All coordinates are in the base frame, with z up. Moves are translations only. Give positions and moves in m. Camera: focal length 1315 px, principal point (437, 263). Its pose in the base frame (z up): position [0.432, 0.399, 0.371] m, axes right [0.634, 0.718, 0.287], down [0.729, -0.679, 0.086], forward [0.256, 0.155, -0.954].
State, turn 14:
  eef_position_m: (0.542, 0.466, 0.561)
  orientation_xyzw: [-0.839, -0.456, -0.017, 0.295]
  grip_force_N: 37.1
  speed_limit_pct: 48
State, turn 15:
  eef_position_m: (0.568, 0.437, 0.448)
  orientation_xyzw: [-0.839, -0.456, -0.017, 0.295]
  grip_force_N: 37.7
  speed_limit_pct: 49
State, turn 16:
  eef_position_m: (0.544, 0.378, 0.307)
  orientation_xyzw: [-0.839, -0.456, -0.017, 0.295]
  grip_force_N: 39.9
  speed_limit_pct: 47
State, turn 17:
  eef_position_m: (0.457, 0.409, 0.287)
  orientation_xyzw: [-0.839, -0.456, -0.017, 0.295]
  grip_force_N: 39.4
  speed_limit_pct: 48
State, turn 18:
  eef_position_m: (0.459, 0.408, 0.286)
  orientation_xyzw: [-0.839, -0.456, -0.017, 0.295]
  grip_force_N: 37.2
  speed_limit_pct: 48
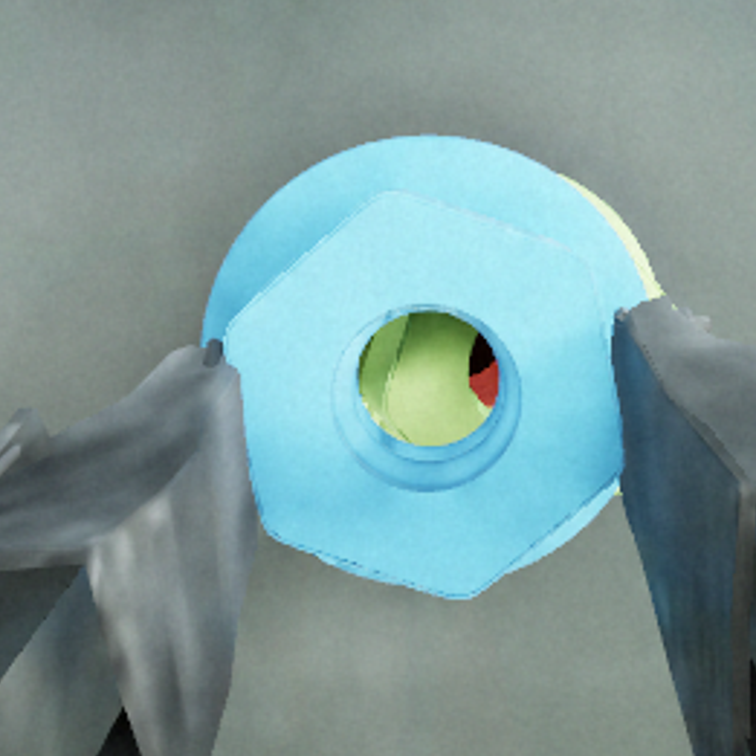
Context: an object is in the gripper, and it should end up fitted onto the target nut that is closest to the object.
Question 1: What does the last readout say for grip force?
37.2 N
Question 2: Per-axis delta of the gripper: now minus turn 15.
(-0.109, -0.029, -0.162)
